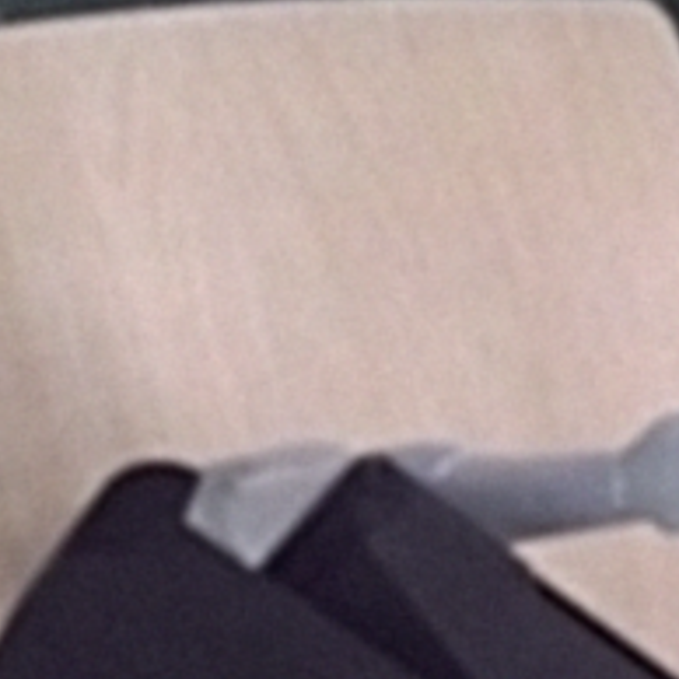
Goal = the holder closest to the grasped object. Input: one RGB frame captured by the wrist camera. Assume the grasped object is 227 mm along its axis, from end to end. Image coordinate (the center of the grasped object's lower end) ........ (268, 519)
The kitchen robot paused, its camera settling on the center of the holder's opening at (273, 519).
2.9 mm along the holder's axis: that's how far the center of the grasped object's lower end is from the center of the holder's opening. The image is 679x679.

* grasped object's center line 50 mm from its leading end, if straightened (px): (334, 511)
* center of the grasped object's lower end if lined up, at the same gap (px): (276, 518)
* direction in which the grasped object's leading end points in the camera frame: [-0.29, 0.13, 0.95]
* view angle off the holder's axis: 19°
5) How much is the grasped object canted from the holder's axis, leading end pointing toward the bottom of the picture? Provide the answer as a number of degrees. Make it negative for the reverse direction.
0
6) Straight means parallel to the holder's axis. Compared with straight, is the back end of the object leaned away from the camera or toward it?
Toward the camera
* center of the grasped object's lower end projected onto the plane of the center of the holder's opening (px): (265, 520)
